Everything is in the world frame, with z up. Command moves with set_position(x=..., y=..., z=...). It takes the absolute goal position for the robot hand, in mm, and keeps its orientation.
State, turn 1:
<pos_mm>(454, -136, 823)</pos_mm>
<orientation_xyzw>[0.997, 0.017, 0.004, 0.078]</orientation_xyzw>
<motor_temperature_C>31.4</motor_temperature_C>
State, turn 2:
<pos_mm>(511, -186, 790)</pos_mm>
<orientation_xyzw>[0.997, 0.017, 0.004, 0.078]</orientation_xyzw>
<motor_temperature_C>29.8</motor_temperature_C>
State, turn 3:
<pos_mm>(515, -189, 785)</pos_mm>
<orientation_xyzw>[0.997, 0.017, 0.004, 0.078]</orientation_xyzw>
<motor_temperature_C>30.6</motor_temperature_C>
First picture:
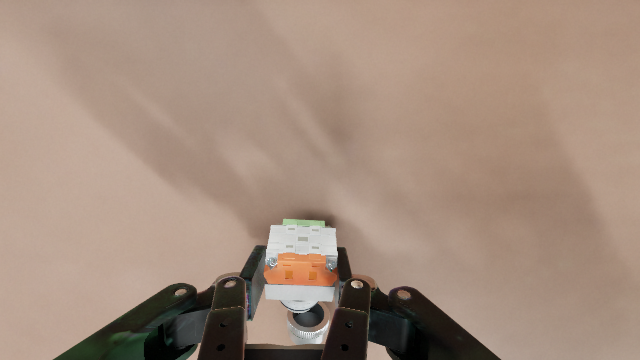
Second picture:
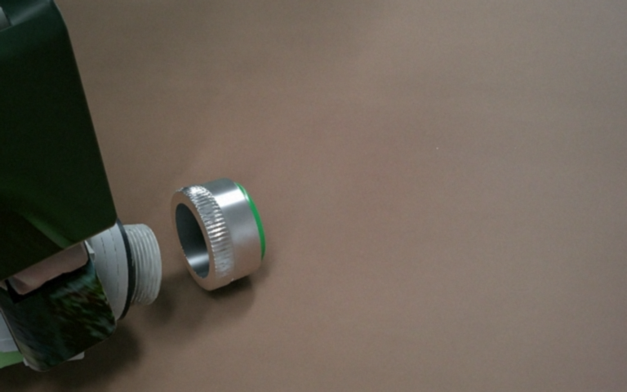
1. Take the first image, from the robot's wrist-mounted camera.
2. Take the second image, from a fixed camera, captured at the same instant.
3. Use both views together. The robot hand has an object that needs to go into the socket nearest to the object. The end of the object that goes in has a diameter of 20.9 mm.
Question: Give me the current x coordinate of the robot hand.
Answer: 515
